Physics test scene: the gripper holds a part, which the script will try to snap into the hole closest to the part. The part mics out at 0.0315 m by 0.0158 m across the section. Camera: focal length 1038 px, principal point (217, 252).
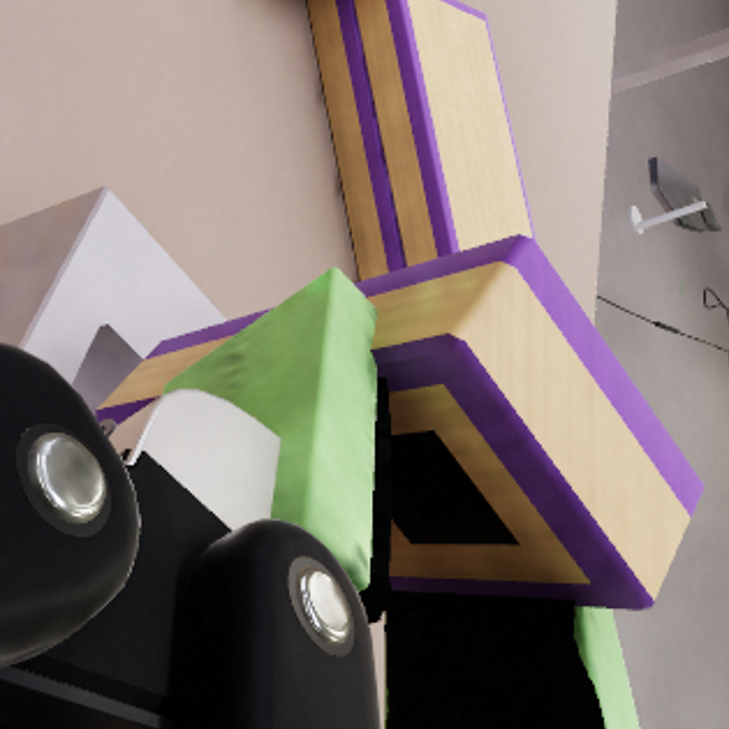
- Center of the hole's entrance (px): (155, 445)
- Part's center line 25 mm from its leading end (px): (313, 449)
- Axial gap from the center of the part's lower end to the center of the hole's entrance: 7.5 mm
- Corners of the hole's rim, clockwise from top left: (103, 318), (242, 460), (206, 569), (49, 428)
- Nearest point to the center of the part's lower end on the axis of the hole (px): (195, 439)
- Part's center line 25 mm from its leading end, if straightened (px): (352, 440)

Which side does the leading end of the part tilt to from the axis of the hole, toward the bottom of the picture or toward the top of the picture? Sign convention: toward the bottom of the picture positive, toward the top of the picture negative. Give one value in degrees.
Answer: -1

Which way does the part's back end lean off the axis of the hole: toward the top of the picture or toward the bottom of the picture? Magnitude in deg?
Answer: 1° down

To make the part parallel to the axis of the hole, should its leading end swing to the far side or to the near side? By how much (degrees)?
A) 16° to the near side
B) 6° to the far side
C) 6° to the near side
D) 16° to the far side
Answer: A
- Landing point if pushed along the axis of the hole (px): (157, 468)

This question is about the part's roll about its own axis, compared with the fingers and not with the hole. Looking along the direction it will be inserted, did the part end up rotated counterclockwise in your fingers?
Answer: No

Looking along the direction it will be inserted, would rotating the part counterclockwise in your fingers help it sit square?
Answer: Yes

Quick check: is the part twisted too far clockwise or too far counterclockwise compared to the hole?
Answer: clockwise

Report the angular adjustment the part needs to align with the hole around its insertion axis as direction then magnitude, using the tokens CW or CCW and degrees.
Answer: CCW 13

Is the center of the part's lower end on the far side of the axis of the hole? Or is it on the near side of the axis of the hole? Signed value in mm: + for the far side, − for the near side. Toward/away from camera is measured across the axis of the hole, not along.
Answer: -0.3
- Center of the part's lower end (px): (197, 462)
